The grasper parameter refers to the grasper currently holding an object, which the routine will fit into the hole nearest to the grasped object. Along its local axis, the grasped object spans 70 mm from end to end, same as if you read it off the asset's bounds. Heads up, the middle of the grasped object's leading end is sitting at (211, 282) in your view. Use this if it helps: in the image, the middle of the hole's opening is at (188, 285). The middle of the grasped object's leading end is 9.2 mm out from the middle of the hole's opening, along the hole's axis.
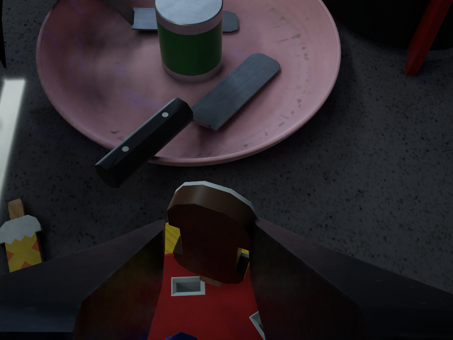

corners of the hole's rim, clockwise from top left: (173, 279), (202, 278), (202, 292), (173, 293)
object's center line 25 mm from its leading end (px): (211, 258)
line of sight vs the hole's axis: 18 deg
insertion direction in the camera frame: [-0.03, 0.53, 0.85]
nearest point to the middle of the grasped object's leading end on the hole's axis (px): (187, 278)
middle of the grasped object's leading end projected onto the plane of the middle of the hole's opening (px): (211, 290)

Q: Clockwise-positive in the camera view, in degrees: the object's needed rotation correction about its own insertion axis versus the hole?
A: -21°

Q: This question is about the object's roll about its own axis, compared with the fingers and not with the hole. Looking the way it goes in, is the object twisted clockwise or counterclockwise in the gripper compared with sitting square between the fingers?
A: It's twisted clockwise in the gripper.

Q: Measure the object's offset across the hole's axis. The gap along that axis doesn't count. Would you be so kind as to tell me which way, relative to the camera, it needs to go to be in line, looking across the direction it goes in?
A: Away from the camera

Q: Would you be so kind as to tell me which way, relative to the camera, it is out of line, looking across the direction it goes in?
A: Toward the camera

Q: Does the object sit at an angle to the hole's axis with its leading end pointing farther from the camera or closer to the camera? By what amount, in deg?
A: 1 deg closer

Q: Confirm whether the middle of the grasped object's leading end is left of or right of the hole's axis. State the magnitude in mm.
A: 9.5 mm right

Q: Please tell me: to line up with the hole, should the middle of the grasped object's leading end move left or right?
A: left
